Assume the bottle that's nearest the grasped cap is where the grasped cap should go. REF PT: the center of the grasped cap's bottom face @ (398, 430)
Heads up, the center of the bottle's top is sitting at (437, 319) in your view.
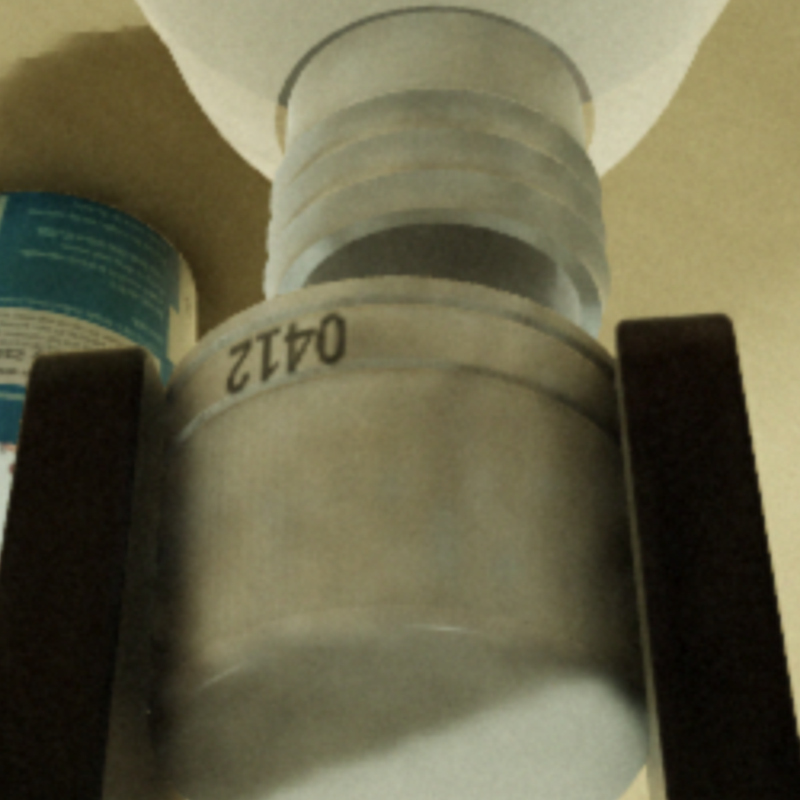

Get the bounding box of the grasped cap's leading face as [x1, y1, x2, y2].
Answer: [159, 272, 638, 561]

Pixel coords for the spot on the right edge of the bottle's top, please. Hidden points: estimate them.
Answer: (604, 319)

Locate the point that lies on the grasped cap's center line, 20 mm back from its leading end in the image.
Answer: (398, 707)

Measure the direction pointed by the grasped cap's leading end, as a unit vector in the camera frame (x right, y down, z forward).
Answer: [0.02, -0.68, 0.73]

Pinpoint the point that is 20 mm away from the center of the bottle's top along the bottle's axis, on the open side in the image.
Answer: (440, 548)

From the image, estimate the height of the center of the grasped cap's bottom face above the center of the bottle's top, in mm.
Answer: 15.2 mm

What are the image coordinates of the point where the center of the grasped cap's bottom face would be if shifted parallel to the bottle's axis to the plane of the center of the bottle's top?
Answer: (399, 260)

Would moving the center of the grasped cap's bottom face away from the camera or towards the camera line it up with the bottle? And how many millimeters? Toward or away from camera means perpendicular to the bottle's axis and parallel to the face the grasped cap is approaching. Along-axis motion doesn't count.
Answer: Away, 6.8 mm

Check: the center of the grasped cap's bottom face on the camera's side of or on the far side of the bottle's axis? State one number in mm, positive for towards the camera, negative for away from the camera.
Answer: 6.8

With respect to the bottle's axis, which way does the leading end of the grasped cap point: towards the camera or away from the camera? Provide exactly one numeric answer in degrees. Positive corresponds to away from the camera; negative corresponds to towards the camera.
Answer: -0.1

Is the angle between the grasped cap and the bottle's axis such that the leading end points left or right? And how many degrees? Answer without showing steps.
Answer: Left, 0.4°

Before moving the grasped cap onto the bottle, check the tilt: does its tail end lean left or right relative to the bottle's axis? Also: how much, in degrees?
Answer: Right, 0.4°
